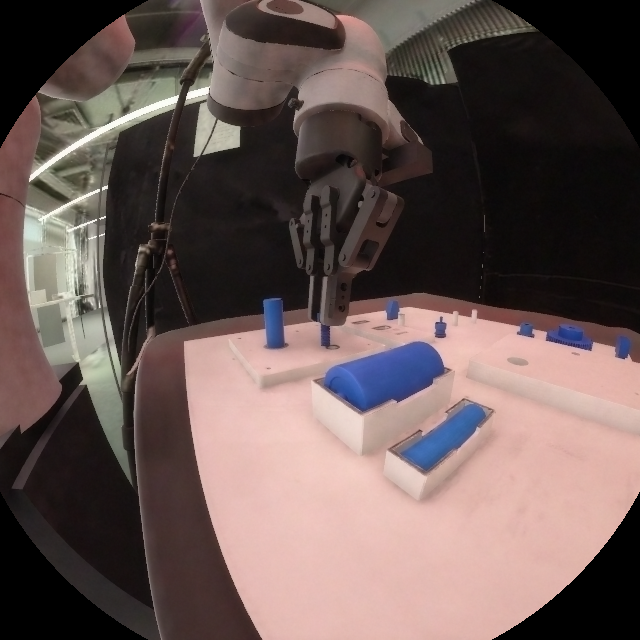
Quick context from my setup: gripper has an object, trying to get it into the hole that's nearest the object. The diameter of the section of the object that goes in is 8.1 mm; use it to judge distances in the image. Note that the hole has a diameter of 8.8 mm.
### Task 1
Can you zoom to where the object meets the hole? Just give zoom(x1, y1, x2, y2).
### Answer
zoom(280, 290, 380, 390)
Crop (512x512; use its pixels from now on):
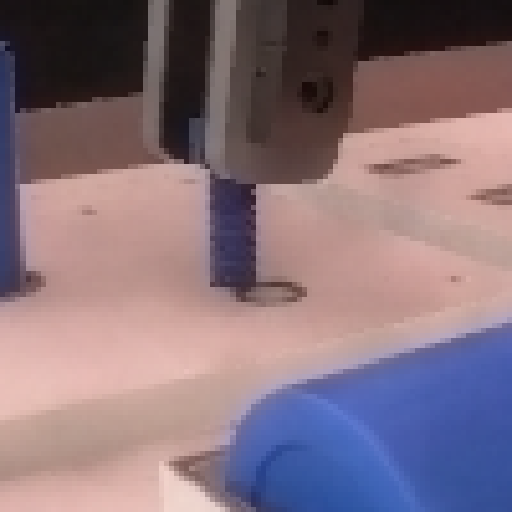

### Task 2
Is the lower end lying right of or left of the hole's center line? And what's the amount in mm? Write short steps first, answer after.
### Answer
Lower end at (232, 282), hole at (269, 291)
Gap along the axis ≈ 1.2 mm
Pushed straight in, it lands at (232, 289)
Its miss has a component of 36.4 px left
Scale that way ≈ 6.12 px/mm
Offset = 36.4 / 6.12 = 5.9 mm
Answer: left, 5.9 mm
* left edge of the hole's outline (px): (242, 292)
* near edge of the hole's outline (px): (269, 300)
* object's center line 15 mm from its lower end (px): (232, 193)
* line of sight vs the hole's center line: 72 degrees
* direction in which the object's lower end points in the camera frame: [0.01, 0.98, 0.19]
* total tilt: 2 degrees
